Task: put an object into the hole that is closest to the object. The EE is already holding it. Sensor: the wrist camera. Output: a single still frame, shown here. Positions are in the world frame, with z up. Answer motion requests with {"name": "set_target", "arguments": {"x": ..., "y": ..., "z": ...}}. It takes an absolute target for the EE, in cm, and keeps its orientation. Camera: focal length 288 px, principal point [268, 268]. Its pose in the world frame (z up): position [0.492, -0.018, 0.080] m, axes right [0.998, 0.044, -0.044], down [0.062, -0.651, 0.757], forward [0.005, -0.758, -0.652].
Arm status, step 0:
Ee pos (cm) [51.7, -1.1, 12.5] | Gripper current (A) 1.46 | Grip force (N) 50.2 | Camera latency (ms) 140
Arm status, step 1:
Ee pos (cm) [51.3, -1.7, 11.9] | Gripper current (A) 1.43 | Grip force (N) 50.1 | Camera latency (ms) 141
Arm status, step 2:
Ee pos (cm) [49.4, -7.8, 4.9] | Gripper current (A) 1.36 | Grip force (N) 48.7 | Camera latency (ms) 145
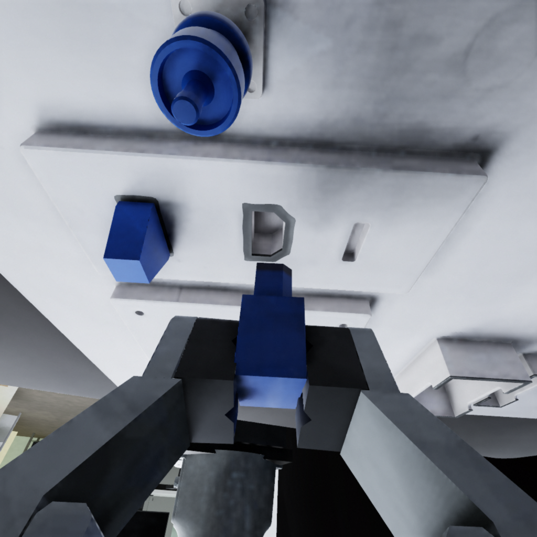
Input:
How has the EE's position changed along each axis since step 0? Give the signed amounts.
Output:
[-2.3, -6.7, -7.6]
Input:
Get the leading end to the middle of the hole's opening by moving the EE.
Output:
{"name": "set_target", "arguments": {"x": 49.2, "y": -8.2, "z": 2.7}}
